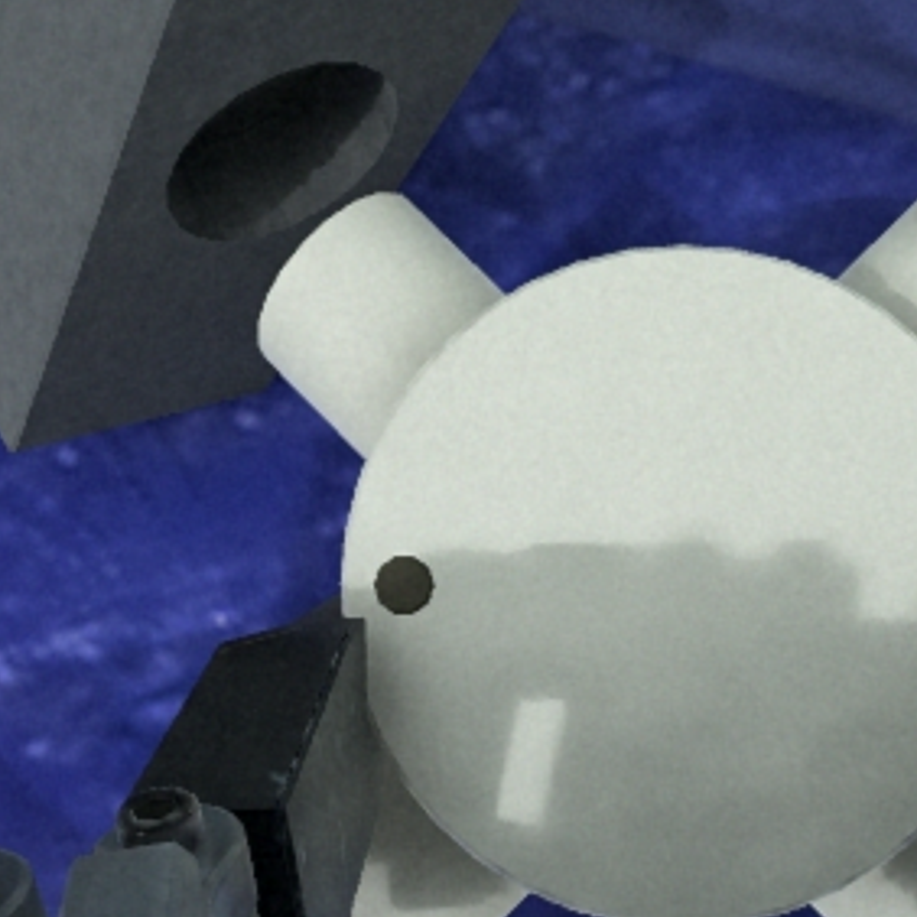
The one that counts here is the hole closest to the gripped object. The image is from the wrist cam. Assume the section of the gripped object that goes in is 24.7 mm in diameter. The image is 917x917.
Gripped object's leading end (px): (334, 278)
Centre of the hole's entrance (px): (285, 158)
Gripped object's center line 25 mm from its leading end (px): (484, 427)
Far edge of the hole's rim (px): (316, 213)
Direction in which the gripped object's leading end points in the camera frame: [-0.71, -0.71, 0.03]
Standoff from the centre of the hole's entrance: 14.9 mm
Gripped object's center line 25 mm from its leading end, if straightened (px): (439, 462)
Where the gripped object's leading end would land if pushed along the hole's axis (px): (272, 168)
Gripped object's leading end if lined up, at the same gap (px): (348, 268)
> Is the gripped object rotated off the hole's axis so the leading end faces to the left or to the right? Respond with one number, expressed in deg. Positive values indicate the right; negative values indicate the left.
-15
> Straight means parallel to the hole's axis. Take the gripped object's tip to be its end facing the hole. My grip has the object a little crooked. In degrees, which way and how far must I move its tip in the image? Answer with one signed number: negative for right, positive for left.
-15°
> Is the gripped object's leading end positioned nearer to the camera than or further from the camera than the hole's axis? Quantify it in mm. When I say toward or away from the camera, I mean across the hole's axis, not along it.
0.4 mm further
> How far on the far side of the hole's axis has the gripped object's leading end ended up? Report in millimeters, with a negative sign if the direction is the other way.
0.4
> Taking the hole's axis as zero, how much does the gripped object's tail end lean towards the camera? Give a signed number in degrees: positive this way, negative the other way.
1
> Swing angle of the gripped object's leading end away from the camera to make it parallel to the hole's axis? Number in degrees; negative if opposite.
-1
